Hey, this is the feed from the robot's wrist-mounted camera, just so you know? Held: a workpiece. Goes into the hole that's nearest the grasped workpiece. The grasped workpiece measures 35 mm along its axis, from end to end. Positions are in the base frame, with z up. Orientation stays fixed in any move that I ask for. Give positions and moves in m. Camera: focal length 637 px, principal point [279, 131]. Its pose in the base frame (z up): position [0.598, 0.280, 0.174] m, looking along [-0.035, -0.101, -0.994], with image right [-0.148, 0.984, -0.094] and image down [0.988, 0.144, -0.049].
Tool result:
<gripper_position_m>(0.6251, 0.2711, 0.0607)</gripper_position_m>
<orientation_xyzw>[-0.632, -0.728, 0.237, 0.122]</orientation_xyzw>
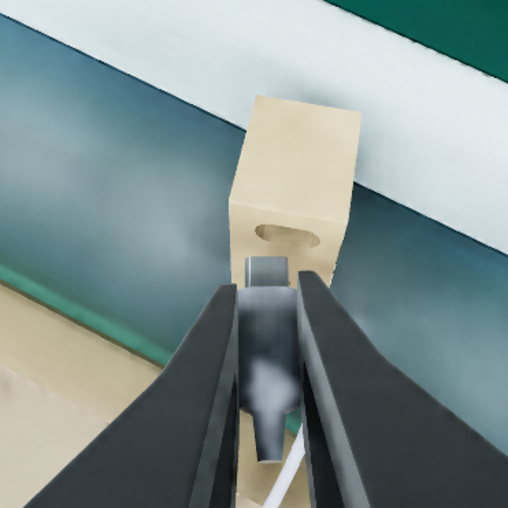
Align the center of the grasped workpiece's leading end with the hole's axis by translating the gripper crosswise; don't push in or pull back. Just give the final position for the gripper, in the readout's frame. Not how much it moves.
(0.6254, 0.2742, 0.0602)

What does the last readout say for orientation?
[-0.632, -0.728, 0.237, 0.122]

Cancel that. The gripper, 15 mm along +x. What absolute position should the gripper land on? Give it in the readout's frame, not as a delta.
(0.6401, 0.2711, 0.0607)
